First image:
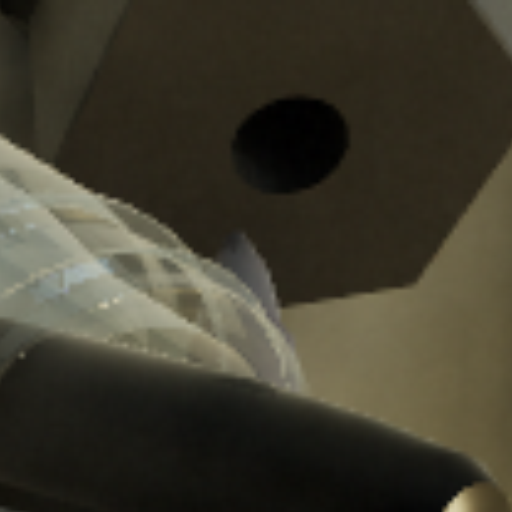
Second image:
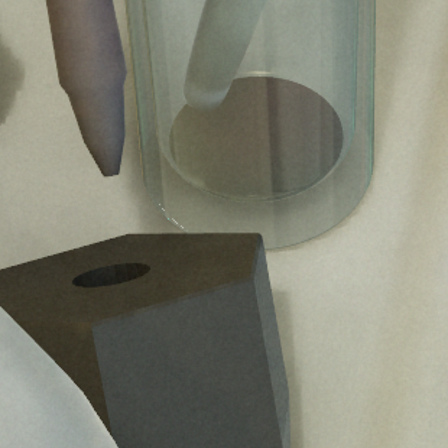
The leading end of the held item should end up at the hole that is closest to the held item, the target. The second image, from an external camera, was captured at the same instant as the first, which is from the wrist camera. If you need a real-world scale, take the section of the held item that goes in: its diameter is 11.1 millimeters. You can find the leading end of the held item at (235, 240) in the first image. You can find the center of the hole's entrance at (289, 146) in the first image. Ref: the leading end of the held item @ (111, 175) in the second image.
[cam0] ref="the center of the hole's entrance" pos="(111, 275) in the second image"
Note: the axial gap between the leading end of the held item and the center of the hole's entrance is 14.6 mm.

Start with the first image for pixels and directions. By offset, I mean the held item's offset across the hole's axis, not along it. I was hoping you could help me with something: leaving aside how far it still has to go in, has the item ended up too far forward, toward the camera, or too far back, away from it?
forward

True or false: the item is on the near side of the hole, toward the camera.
True

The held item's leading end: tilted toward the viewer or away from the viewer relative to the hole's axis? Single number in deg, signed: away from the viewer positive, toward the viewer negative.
0
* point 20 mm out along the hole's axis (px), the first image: (311, 279)
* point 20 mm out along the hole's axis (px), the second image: (88, 154)
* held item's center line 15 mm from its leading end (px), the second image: (94, 84)
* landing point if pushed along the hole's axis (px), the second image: (127, 261)
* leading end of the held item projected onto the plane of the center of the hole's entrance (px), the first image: (221, 144)

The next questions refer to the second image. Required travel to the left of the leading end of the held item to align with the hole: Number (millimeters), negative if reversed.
+3
